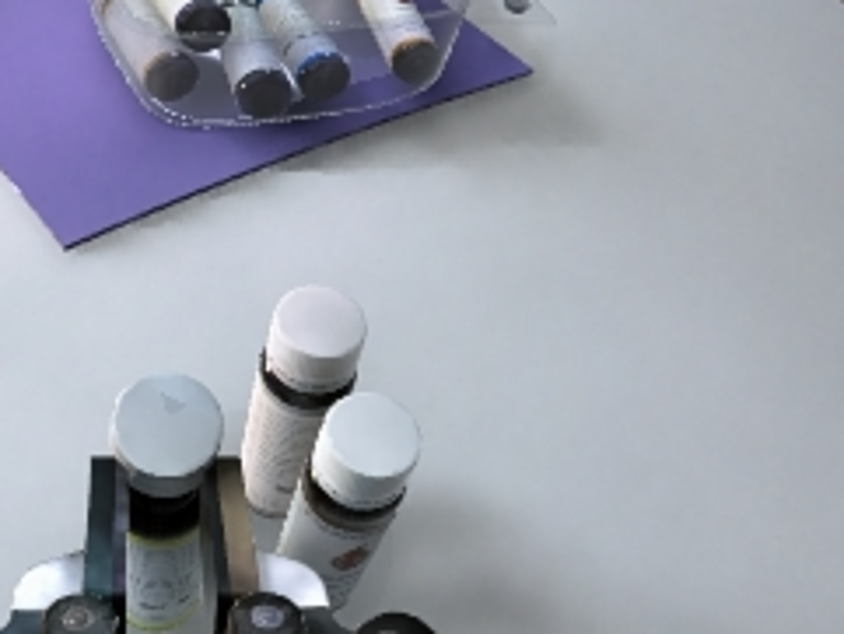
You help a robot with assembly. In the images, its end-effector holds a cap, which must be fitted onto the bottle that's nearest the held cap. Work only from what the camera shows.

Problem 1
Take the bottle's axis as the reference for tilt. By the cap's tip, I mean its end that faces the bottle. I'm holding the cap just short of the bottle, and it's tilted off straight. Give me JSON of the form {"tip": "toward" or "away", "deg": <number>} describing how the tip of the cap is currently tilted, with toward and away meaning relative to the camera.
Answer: {"tip": "away", "deg": 14}

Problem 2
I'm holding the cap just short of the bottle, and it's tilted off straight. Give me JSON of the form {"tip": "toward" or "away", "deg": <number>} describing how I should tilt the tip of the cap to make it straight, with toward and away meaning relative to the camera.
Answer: {"tip": "toward", "deg": 14}
